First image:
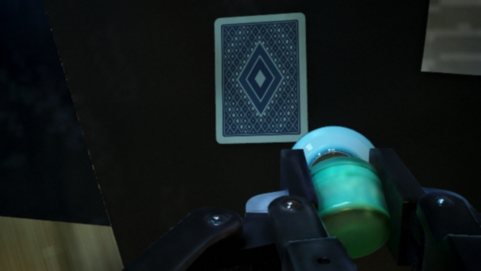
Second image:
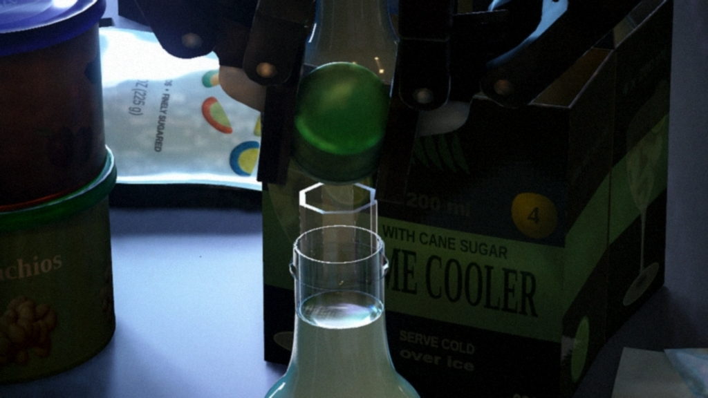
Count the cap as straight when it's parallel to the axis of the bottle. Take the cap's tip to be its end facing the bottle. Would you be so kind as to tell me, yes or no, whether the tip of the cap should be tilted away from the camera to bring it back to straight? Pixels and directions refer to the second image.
No
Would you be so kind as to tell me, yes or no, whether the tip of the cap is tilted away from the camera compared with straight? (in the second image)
Yes
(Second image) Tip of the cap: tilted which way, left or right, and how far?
4° to the left
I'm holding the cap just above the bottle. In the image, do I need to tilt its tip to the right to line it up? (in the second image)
Yes
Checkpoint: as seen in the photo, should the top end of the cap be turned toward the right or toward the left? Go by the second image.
left
